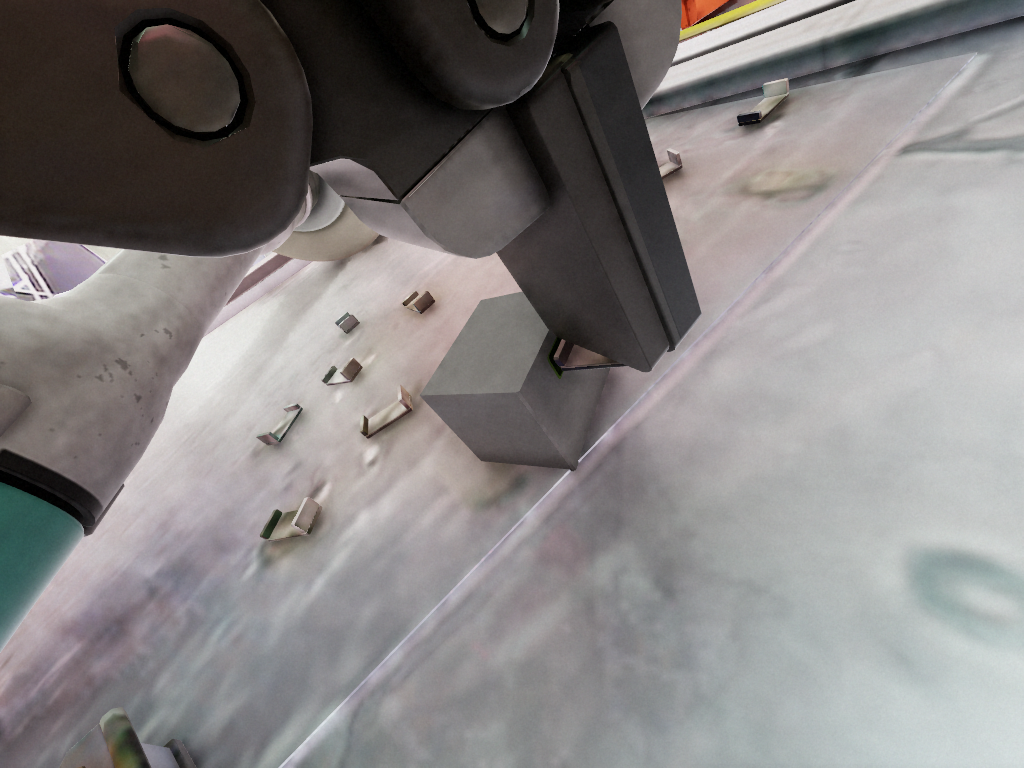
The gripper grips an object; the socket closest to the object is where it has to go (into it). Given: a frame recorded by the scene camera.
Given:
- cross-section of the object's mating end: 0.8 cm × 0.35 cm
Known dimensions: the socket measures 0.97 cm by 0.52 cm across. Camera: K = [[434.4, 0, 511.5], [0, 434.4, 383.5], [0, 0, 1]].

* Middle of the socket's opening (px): (562, 348)
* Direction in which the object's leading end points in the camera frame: [-0.73, 0.04, 0.68]
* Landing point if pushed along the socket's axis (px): (552, 349)
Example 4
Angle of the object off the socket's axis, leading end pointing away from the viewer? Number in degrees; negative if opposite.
5
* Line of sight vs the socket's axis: 59°
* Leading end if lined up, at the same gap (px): (574, 347)
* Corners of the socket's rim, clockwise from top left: (565, 321), (575, 340), (560, 377), (548, 357)
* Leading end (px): (565, 348)
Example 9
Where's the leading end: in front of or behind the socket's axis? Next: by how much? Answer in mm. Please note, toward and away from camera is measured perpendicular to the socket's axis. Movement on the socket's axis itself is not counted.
In front, 4 mm
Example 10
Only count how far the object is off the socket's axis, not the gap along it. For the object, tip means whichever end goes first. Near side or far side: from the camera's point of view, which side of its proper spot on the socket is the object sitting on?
Near side
